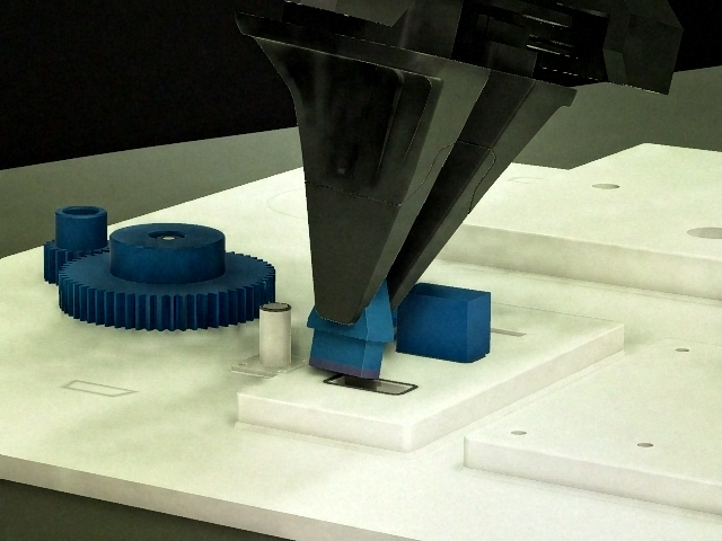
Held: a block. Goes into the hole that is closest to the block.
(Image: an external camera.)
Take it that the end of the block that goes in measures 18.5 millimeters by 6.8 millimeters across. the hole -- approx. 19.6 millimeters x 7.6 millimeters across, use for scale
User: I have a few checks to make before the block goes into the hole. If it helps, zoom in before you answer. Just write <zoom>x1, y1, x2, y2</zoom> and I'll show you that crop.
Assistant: <zoom>220, 250, 420, 450</zoom>
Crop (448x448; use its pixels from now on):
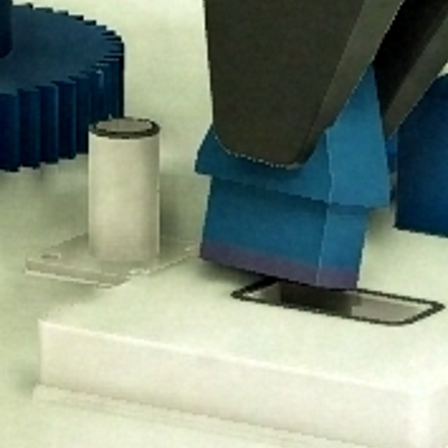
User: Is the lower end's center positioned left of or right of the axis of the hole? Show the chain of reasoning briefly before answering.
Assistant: Lower end at x=277, y=274, hole at x=337, y=300
Gap along the axis ≈ 1.6 mm
Pushed straight in, it lands at x=276, y=288
Its miss has a component of 60.9 px left
Scale that way ≈ 8.96 px/mm
Offset = 60.9 / 8.96 = 6.8 mm
So: Left
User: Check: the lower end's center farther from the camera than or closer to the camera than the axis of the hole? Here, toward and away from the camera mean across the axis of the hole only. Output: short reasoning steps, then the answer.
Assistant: Lower end at x=277, y=274, hole at x=337, y=300
Gap along the axis ≈ 1.6 mm
Pushed straight in, it lands at x=276, y=288
Its miss has a component of 11.4 px farther from the camera
Scale that way ≈ 2.42 px/mm
Offset = 11.4 / 2.42 = 4.7 mm
So: Farther
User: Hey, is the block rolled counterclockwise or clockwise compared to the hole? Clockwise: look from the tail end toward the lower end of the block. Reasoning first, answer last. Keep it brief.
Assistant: Across its lower end, its midline runs from x=218, y=261 to x=337, y=288
Matched to the hole, that would run from x=207, y=260 to x=347, y=289
So it's rolled about 12° clockwise
So: Clockwise
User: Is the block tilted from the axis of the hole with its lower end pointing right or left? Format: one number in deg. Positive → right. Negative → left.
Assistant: -9
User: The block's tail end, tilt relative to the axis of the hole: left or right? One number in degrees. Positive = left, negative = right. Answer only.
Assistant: -9
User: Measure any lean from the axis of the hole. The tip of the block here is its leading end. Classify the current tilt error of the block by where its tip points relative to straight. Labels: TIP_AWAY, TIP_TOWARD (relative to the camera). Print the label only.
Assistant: TIP_TOWARD
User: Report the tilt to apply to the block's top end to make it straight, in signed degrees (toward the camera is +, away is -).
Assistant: +12°
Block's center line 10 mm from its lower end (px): x=291, y=186
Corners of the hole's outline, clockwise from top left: x=245, y=295, x=280, y=279, x=430, y=305, x=395, y=321
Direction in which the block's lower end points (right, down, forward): [-0.16, 0.99, 0.03]
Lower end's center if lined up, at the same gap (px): x=337, y=286
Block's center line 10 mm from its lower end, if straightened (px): x=277, y=188
